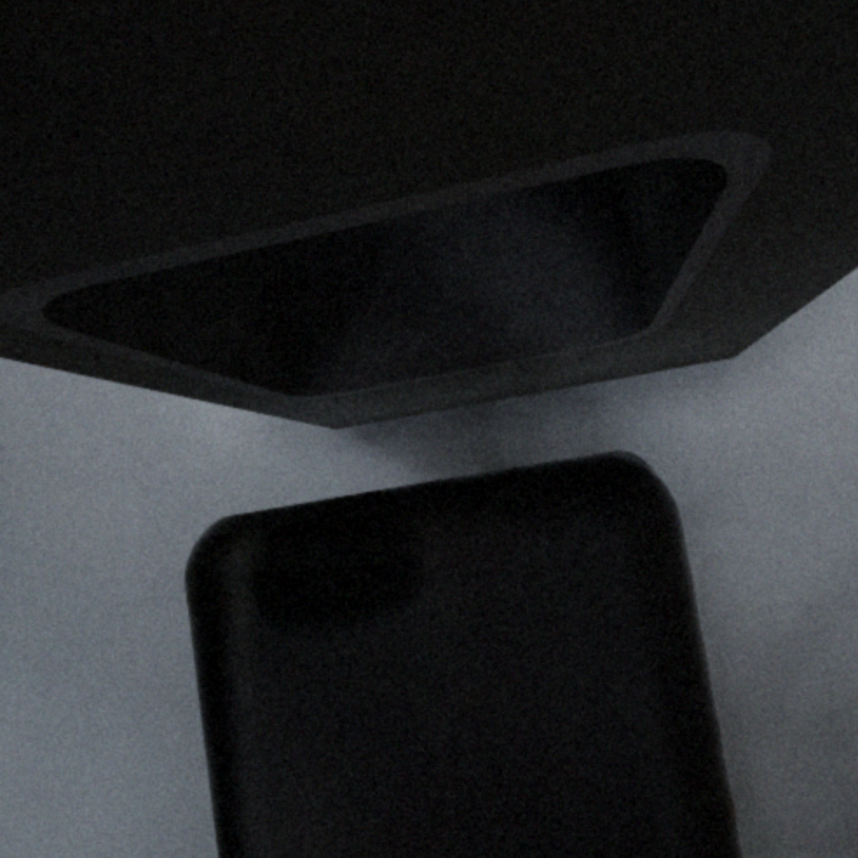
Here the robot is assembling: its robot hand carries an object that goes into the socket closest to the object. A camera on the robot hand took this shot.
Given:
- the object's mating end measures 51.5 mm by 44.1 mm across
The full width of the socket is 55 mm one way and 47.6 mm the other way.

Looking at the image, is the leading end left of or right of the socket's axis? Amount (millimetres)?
right, 0.5 mm
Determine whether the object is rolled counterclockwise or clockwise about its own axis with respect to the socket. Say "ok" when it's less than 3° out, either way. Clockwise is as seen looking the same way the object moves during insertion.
counterclockwise
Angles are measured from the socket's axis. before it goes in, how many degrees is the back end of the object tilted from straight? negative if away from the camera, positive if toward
-2°
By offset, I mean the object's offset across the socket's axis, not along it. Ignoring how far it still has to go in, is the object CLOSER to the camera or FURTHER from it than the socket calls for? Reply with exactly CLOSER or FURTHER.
FURTHER
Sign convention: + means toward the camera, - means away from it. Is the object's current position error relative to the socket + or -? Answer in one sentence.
The error is -.
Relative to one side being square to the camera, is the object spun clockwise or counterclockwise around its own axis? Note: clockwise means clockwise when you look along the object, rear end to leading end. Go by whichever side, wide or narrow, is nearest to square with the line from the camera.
counterclockwise
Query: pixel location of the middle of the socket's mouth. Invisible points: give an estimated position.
(428, 326)
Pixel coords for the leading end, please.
(458, 477)
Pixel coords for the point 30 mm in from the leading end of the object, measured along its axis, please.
(502, 747)
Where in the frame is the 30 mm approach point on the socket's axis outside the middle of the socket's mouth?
(478, 637)
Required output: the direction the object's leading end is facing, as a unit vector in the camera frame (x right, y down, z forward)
[-0.16, -0.98, 0.09]
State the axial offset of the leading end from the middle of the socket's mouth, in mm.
14.7 mm
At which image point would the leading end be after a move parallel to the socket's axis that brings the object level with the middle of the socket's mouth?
(437, 352)
